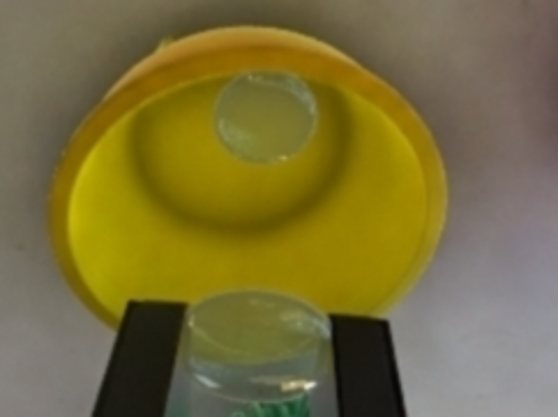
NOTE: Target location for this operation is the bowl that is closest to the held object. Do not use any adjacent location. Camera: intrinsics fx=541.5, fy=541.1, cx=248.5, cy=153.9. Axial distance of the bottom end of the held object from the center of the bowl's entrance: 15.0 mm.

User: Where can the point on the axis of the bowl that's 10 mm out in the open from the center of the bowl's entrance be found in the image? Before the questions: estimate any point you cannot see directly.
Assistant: (257, 285)

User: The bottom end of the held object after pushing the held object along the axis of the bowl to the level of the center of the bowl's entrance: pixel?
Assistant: (248, 248)

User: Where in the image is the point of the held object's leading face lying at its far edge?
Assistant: (263, 364)

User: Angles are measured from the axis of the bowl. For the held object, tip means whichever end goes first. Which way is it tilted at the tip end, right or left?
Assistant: right

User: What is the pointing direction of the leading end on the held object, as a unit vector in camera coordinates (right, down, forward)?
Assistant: [0.06, -0.66, 0.75]

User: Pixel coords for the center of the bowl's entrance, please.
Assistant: (251, 237)

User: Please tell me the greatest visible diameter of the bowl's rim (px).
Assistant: 360

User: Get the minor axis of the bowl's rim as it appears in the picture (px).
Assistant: 280

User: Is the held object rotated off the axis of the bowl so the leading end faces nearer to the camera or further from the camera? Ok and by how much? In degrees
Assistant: 9.6° nearer

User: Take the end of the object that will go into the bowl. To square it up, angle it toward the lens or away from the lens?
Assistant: Away from the lens

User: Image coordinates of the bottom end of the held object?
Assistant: (257, 326)

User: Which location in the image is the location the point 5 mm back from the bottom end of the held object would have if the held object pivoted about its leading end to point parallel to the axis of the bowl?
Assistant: (260, 358)

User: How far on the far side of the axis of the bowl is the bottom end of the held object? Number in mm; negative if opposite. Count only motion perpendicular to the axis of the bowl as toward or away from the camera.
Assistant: 2

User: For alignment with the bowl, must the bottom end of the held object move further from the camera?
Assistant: No

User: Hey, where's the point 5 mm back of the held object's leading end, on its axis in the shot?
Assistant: (255, 363)
